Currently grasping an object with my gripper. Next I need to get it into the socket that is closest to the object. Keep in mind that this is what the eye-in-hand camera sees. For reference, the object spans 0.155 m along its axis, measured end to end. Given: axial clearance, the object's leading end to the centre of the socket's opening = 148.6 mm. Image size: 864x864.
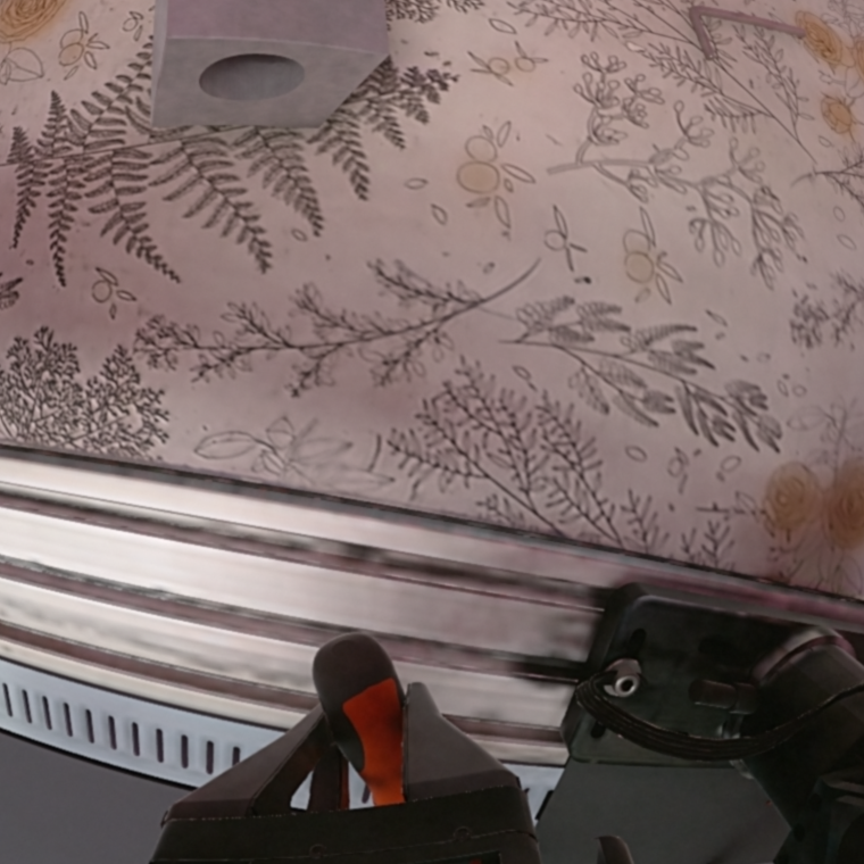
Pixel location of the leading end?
[343, 647]
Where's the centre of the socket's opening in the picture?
[251, 78]
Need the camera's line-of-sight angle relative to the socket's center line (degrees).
60 degrees
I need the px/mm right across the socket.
4.1
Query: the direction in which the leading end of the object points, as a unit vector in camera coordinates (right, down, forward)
[-0.26, -0.86, -0.44]
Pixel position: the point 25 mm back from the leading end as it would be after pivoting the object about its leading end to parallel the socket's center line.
[349, 723]
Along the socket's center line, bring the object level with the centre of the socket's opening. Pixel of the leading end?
[306, 63]
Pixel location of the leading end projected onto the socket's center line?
[292, 640]
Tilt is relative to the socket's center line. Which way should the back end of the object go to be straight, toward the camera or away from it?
Toward the camera, by 7°.
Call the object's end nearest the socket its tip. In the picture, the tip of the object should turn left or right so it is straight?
right
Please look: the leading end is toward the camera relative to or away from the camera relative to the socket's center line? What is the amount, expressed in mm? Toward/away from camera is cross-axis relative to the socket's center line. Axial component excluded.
toward, 6.5 mm
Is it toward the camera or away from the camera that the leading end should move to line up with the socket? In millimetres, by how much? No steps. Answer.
away, 6.5 mm
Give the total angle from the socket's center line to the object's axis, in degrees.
15 degrees
